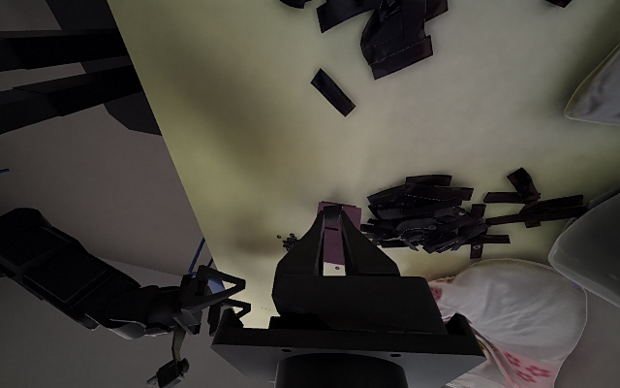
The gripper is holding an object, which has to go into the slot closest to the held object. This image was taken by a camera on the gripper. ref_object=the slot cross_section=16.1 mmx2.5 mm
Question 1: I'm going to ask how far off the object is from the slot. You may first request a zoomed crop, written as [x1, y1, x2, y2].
[270, 160, 370, 260]
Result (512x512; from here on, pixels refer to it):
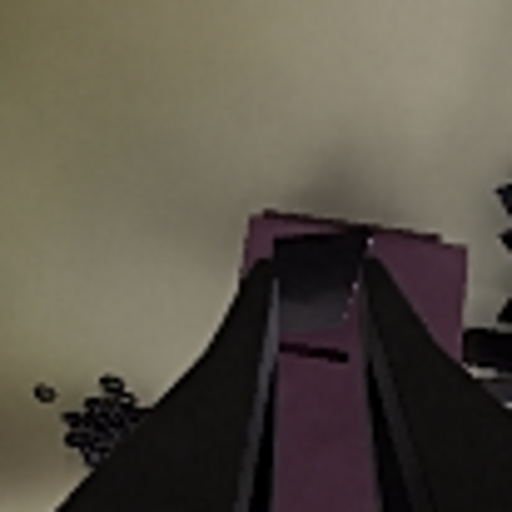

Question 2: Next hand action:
Twist the object 14° clockwise, as seen from its tail end. Move the object 0.0019 m right and 0.0022 m down in the image. Then slide it straight in.
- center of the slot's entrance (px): [311, 351]
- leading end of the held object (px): [304, 328]
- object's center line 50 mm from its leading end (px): [319, 252]
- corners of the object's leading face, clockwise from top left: [267, 328], [341, 322], [342, 329], [268, 335]

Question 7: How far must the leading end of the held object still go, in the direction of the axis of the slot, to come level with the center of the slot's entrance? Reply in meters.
Unclear from nearly end-on: about 0.0020 to 0.0250 m. A look from the side would settle it.
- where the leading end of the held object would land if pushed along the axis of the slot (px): [302, 341]
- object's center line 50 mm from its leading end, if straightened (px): [317, 258]
